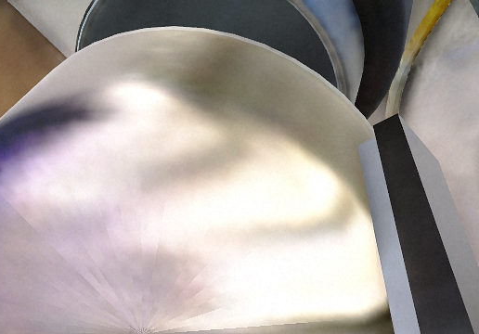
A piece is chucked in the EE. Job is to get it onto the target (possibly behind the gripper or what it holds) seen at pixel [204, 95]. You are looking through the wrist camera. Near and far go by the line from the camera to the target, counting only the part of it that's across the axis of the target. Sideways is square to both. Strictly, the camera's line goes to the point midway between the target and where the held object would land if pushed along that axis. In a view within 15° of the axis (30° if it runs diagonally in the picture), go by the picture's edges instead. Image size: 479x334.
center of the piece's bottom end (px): [195, 220]
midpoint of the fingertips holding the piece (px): [187, 252]
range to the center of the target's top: 14.5 cm
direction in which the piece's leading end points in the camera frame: [0.28, -0.51, 0.82]
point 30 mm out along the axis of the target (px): [152, 180]
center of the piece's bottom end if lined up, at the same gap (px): [144, 192]
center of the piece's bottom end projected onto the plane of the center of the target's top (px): [245, 118]

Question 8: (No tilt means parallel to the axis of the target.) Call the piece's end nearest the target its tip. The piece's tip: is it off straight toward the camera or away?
Away, by 5°.
